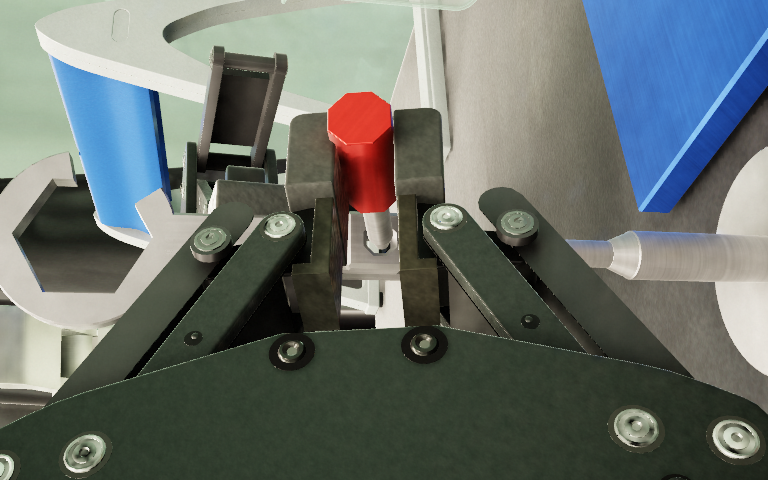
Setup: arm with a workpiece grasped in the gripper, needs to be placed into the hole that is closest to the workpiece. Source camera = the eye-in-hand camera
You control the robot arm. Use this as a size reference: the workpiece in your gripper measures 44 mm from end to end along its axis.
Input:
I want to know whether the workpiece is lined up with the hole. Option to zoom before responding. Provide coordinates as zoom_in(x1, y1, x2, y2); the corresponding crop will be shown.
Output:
zoom_in(350, 150, 490, 290)
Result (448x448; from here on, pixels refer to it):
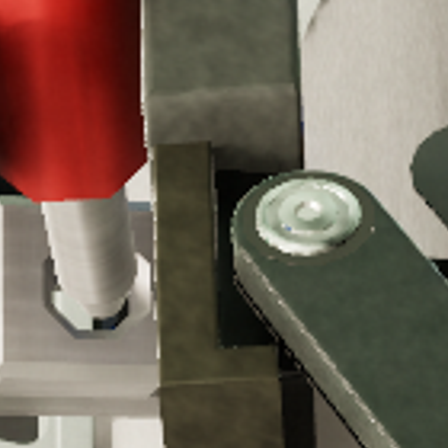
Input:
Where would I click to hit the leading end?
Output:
[103, 300]
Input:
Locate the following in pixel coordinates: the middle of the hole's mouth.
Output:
[96, 286]
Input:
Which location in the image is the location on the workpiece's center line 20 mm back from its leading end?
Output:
[73, 140]
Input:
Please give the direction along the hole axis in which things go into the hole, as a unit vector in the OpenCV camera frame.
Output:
[-0.20, 0.24, 0.95]
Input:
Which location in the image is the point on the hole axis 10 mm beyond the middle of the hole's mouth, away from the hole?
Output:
[128, 246]
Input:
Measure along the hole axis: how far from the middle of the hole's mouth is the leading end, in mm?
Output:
2.4 mm
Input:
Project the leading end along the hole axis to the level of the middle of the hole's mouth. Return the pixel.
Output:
[95, 309]
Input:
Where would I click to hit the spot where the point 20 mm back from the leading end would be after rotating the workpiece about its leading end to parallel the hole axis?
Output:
[172, 217]
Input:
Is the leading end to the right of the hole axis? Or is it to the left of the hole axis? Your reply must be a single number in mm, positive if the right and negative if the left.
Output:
0.0
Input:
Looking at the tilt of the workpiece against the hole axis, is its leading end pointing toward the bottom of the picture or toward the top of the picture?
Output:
down
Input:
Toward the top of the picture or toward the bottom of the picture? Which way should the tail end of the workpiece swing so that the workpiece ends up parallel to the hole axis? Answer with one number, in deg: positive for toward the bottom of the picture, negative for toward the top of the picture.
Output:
13
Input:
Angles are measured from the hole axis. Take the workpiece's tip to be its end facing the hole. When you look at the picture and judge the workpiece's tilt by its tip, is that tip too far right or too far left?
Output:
The tip is too far right.
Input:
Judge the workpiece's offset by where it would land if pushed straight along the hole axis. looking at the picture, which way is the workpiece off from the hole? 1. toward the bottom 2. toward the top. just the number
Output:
1
